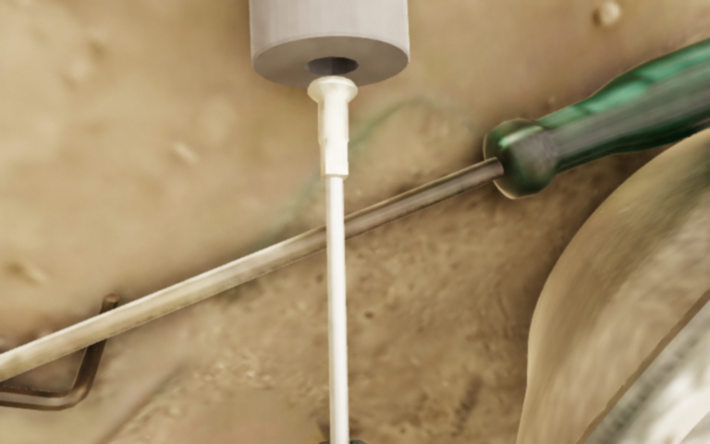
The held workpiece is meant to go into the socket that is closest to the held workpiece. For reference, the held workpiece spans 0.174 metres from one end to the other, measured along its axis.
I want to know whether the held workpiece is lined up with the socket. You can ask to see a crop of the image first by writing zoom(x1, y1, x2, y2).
zoom(240, 0, 520, 280)
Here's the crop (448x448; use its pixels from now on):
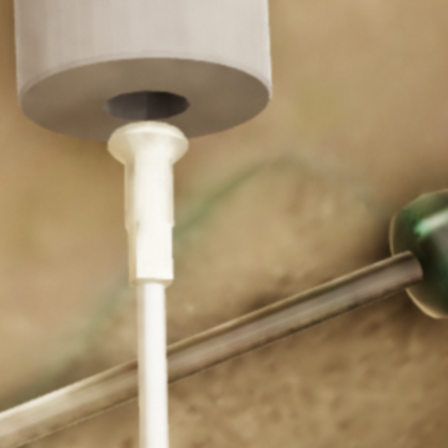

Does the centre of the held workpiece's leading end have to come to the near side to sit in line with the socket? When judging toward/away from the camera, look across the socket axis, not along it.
no

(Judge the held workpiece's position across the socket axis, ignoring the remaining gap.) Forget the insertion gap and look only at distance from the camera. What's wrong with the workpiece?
Too close to the camera.

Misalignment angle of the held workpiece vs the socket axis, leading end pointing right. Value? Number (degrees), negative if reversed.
1

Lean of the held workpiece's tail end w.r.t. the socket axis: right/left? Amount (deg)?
1° left

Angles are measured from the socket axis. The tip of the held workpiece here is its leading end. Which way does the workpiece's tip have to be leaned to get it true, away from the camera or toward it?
Toward
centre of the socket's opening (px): [146, 106]
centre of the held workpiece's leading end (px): [147, 129]
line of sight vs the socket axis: 71°
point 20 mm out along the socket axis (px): [153, 270]

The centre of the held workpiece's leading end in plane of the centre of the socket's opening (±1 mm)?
no
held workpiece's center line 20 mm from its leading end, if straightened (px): [155, 301]
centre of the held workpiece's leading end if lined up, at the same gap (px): [147, 140]
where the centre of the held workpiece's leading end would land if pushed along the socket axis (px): [146, 94]
